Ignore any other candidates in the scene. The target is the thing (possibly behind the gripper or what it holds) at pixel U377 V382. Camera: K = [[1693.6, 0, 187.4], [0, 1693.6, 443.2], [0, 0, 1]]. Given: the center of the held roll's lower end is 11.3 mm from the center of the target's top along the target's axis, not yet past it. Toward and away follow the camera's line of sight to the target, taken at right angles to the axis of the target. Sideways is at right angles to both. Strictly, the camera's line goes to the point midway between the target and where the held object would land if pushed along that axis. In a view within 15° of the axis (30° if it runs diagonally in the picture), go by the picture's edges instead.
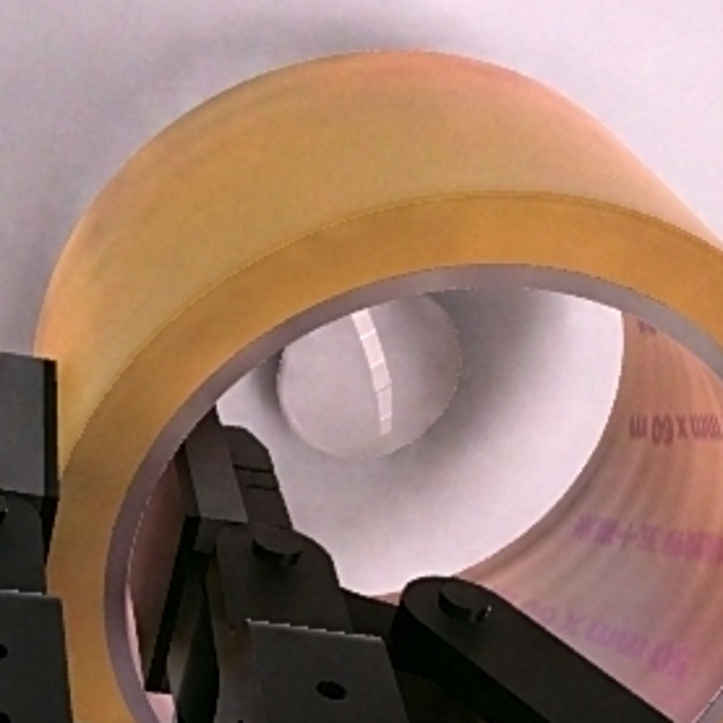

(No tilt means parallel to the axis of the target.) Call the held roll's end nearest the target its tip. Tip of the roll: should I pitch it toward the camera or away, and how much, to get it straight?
Toward, 6°

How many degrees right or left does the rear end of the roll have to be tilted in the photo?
7° right.

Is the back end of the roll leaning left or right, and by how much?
Left, 7°

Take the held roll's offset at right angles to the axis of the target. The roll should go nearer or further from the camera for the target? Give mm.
Further, 9.3 mm.
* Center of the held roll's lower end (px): [365, 377]
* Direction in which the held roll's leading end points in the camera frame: [-0.09, -0.47, 0.88]
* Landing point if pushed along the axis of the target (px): [340, 344]
